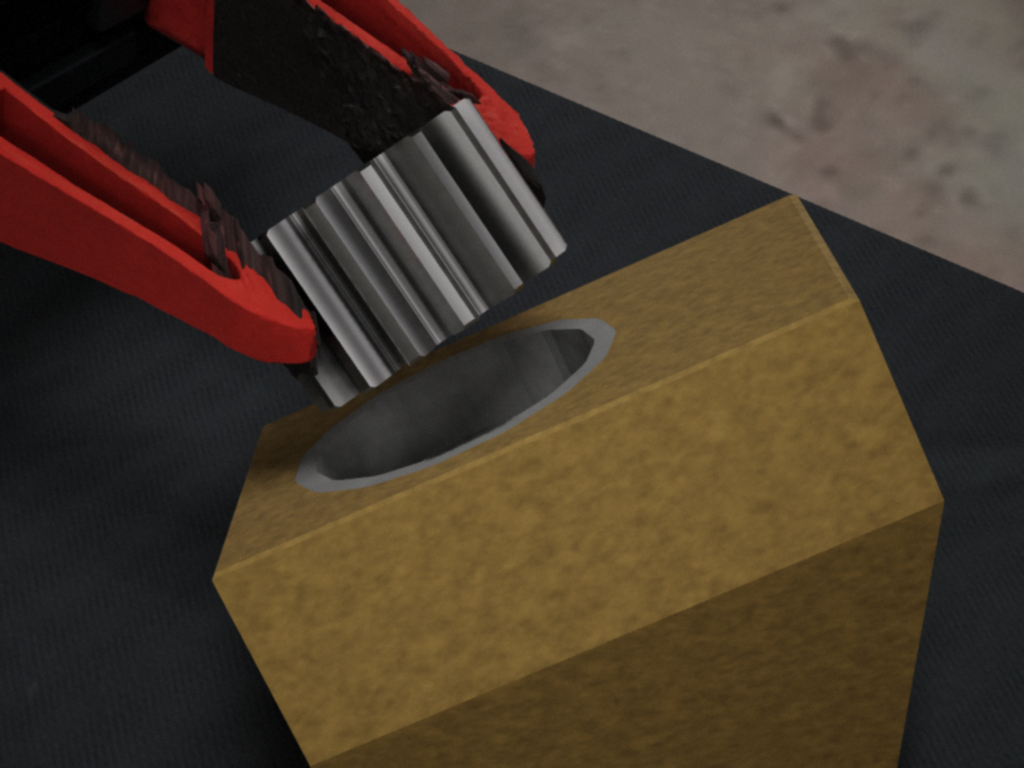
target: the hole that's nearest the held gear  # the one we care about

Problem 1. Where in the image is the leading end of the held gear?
(445, 329)
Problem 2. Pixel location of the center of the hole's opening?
(454, 401)
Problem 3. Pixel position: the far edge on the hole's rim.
(438, 367)
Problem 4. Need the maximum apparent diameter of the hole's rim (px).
305 px
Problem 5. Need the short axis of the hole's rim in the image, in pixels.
79 px
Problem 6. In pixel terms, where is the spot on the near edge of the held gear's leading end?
(447, 341)
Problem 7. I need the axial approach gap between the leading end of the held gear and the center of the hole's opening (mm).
11 mm
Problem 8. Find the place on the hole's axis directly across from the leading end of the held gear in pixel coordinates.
(422, 336)
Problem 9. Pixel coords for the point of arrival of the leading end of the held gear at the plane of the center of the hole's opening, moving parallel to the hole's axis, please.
(476, 394)
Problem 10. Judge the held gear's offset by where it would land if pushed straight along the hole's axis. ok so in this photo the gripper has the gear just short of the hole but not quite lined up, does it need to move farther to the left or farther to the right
farther to the left
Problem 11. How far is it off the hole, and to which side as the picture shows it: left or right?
3 mm to the right
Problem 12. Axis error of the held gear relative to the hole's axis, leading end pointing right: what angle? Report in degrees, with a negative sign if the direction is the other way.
8
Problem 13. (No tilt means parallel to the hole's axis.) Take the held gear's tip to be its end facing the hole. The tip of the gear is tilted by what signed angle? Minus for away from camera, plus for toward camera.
+9°
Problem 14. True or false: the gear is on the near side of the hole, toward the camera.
True
